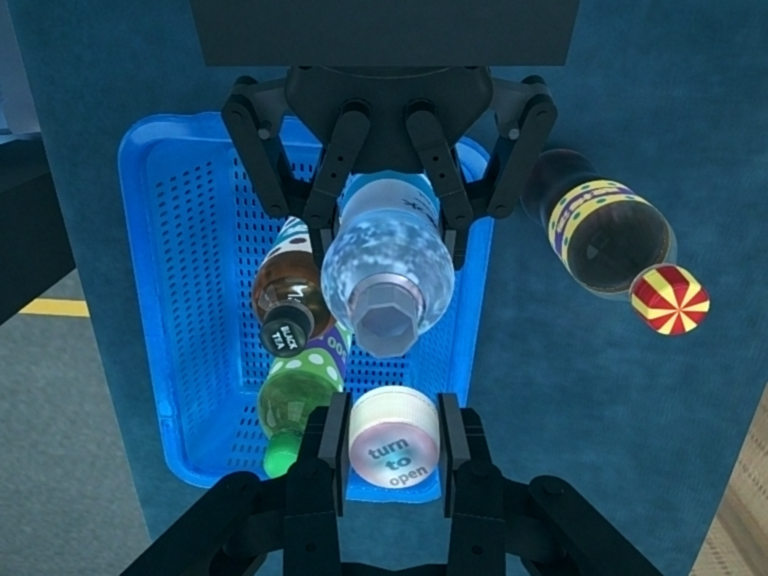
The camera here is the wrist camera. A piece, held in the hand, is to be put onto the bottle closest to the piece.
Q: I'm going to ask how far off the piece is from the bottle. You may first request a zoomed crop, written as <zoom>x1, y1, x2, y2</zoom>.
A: <zoom>230, 230, 520, 520</zoom>
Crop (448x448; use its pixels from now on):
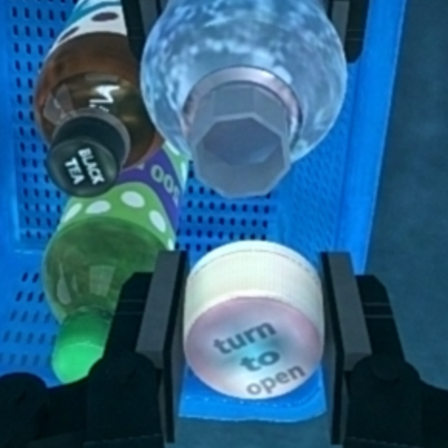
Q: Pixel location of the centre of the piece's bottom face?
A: (253, 296)
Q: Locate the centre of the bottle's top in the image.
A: (240, 156)
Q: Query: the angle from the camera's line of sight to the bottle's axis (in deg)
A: 31°
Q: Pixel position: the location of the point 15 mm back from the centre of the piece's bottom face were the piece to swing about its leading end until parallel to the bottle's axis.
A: (253, 344)
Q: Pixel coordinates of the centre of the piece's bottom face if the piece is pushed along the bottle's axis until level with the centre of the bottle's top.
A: (253, 220)
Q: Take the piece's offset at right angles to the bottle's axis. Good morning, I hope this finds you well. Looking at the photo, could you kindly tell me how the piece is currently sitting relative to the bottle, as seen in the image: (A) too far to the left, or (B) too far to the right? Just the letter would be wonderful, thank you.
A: B
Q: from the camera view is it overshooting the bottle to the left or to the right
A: to the right
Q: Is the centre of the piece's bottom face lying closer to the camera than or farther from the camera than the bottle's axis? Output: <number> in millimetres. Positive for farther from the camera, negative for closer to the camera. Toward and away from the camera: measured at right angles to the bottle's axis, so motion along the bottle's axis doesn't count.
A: 19
